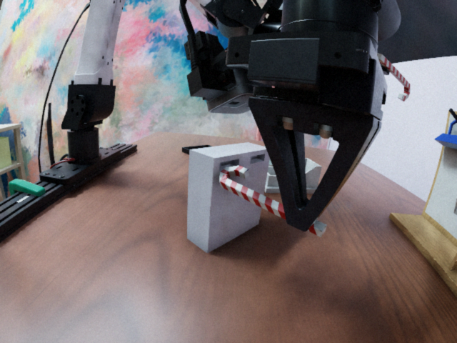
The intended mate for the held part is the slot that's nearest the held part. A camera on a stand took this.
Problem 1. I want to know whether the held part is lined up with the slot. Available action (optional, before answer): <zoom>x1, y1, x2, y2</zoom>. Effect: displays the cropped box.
<zoom>170, 110, 320, 260</zoom>
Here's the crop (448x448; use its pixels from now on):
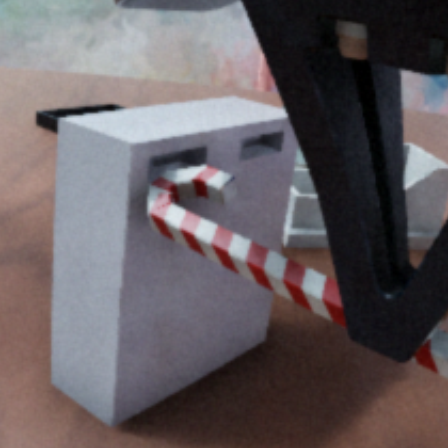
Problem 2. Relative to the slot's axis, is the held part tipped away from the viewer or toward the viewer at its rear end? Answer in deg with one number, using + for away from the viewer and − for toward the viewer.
0
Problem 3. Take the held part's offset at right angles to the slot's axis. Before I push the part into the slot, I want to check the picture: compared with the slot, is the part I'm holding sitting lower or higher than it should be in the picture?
lower
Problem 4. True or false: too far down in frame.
True
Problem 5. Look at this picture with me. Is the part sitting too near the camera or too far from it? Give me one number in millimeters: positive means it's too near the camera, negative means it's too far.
+5.9 mm
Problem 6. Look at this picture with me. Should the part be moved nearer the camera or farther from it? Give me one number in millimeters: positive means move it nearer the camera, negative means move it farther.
-5.9 mm
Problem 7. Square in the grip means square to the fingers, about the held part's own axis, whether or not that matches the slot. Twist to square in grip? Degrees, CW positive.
+25°
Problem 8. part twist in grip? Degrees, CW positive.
-25°
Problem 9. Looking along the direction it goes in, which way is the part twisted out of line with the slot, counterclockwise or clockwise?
It's twisted 25° counterclockwise out of line.
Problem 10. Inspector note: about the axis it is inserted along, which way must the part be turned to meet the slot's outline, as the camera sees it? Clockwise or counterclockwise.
clockwise
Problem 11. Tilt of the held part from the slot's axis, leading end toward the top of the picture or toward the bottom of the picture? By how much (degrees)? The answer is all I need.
up, 3°
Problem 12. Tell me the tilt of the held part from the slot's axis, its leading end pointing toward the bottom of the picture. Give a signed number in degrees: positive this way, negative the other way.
-3
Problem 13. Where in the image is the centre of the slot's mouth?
[178, 163]
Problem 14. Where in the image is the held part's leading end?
[159, 186]
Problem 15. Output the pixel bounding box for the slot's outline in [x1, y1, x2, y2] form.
[146, 145, 207, 183]
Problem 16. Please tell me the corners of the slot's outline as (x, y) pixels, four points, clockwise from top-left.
[149, 157], [207, 145], [205, 169], [146, 183]
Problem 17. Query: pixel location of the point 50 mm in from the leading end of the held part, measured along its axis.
[302, 252]
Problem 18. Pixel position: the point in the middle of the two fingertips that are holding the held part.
[382, 332]
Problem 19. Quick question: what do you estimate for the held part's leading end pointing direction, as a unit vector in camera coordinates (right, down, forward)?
[-0.71, -0.32, 0.62]
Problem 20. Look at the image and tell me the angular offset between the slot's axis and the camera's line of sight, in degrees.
51°
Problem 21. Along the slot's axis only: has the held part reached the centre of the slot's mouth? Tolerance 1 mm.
yes
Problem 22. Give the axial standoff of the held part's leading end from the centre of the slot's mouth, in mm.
0.9 mm
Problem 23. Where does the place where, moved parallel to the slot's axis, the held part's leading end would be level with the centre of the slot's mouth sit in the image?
[157, 185]
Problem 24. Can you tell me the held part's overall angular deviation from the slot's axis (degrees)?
3°
